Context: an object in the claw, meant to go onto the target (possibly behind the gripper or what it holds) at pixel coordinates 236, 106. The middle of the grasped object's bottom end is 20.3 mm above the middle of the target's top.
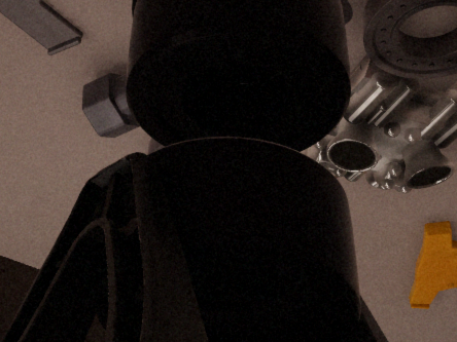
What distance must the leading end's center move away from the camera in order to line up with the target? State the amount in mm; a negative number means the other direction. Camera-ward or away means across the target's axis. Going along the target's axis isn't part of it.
-5

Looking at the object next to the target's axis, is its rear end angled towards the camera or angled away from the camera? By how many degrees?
Towards, 5°

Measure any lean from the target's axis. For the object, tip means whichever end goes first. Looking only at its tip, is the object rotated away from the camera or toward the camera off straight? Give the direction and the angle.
Away from the camera, 5°

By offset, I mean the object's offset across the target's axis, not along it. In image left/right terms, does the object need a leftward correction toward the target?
No

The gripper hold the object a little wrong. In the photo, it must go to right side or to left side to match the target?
Right side
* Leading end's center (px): (227, 207)
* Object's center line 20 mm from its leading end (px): (225, 303)
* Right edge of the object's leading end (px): (346, 209)
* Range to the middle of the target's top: 14.8 cm
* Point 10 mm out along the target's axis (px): (236, 148)
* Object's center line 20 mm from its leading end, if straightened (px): (226, 307)
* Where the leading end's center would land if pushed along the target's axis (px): (228, 121)
